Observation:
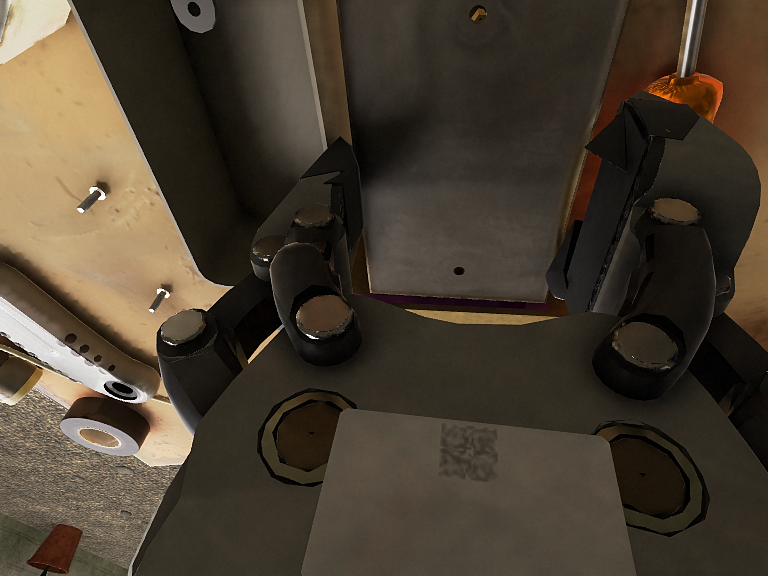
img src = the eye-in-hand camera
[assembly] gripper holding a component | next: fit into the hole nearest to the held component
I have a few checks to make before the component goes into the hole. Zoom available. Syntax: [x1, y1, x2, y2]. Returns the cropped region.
[210, 0, 660, 450]
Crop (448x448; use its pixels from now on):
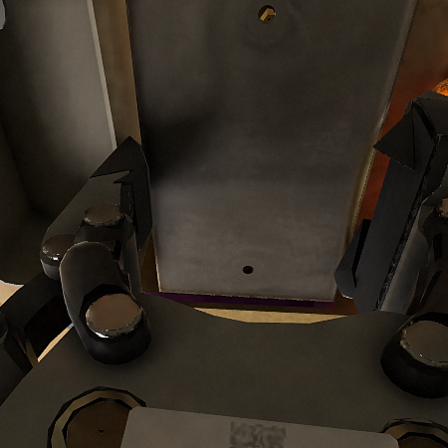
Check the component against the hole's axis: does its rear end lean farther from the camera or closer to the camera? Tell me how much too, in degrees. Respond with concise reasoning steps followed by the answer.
If it were straight, the component would be seen about 44° from end-on
It's seen about 44° from end-on
Its rear end leans 44 - 44 = 0°
Answer: 0°
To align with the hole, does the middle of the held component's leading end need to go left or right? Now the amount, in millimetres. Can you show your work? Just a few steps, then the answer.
Leading end at x=244, y=295, hole at x=224, y=299
Gap along the axis ≈ 1.1 mm
Pushed straight in, it lands at x=244, y=297
Its miss has a component of 20.4 px right
Scale that way ≈ 2.64 px/mm
Offset = 20.4 / 2.64 = 7.7 mm
Answer: left, 7.7 mm
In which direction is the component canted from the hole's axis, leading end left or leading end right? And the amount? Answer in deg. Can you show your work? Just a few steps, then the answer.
Leading end at x=244, y=295
50 mm back along its center line: x=254, y=182
If it were straight, that would be at x=252, y=181
The difference has a component of 2.3 px right
At about 3.33 px/mm, that's 2.3 / 3.33 = 0.7 mm
Its rear end leans asin(0.7 / 50) = 1° that way, so its leading end points left
Answer: left, 1°
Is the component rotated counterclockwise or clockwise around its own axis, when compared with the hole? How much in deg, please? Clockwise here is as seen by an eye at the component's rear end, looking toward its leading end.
0°
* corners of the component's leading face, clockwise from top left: x=160, y=288, x=333, y=298, x=334, y=303, x=159, y=292
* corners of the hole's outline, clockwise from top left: x=138, y=292, x=314, y=300, x=315, y=307, x=136, y=298
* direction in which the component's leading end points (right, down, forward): [0.05, 0.70, 0.71]
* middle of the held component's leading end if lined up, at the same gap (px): x=224, y=297
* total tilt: 1°
